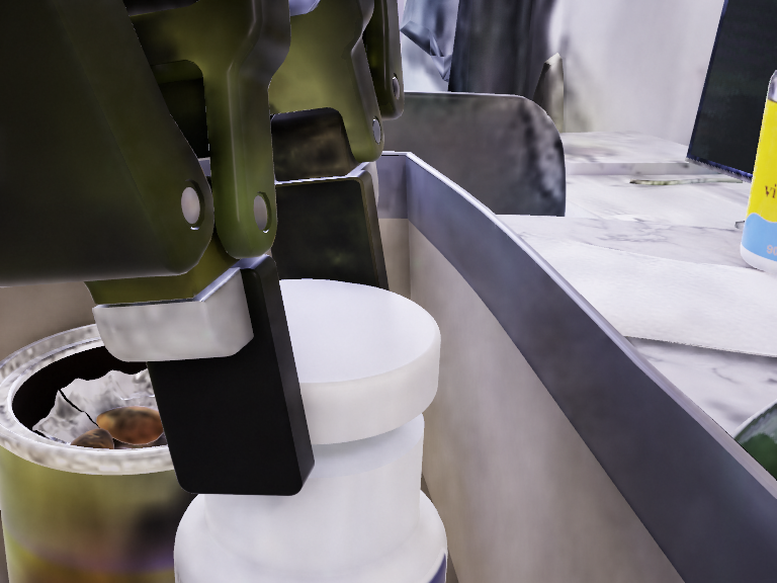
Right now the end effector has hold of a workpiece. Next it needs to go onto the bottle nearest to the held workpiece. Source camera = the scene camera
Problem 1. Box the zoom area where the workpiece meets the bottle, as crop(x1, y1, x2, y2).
crop(120, 153, 550, 583)
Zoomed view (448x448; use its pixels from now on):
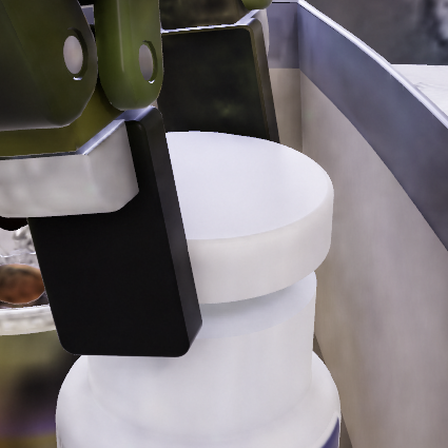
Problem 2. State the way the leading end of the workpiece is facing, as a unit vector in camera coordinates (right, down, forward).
[-0.04, 0.93, 0.37]
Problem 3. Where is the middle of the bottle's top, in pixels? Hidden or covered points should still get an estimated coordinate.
(201,274)
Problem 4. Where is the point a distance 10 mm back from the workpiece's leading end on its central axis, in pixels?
(198,181)
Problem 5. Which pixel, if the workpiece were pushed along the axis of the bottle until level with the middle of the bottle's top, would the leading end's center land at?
(197,270)
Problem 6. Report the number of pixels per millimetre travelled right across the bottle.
5.7
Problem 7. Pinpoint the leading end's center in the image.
(197,233)
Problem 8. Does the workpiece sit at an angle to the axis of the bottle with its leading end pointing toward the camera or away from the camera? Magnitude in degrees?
Away, 1°
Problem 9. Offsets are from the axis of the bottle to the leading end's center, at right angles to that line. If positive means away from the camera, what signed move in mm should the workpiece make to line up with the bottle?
-1 mm
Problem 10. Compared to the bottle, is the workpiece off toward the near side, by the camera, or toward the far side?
Toward the far side, 1 mm.
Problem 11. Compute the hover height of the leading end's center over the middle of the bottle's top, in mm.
7 mm
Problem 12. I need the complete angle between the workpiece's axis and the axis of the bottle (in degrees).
1°
